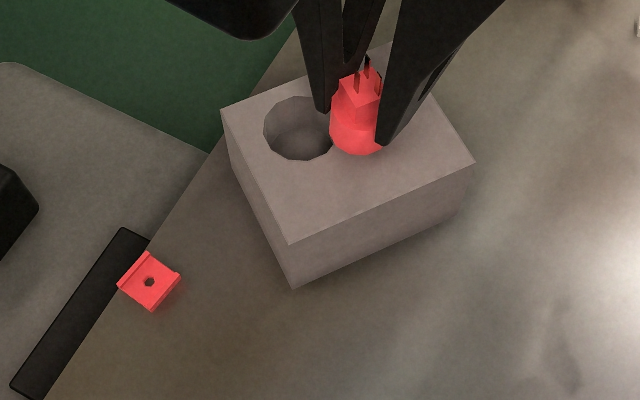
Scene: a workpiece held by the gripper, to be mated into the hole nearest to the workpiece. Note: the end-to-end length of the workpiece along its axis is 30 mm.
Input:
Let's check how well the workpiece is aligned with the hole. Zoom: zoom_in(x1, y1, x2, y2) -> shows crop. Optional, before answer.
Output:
zoom_in(200, 0, 510, 310)
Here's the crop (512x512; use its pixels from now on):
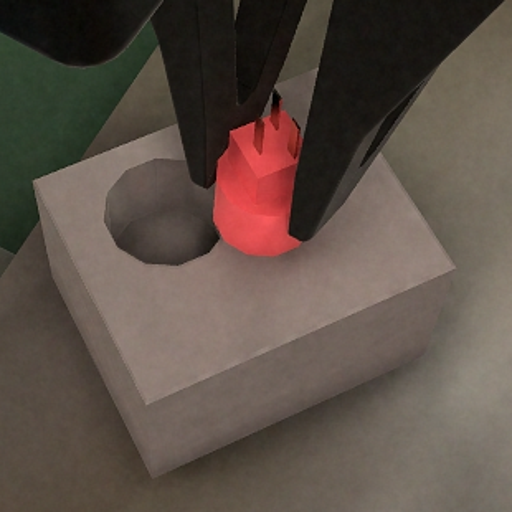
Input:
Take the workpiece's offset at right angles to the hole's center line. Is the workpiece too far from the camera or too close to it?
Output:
Too close to the camera, by 1 mm.
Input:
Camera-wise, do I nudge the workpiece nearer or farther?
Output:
farther
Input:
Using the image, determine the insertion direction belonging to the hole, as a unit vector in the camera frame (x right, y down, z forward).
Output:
[0.00, 0.44, 0.90]
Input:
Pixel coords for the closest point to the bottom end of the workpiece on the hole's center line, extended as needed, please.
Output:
(166, 209)
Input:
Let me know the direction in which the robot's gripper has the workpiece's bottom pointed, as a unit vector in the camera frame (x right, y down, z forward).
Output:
[-0.02, 0.45, 0.90]
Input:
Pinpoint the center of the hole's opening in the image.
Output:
(166, 210)
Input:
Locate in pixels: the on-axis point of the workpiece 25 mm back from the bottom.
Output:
(273, 130)
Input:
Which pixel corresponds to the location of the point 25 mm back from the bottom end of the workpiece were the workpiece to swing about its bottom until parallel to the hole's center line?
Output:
(270, 130)
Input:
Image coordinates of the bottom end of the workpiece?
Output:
(262, 215)
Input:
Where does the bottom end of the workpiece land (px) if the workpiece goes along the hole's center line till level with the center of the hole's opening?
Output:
(262, 216)
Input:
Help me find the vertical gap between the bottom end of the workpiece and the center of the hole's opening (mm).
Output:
0 mm
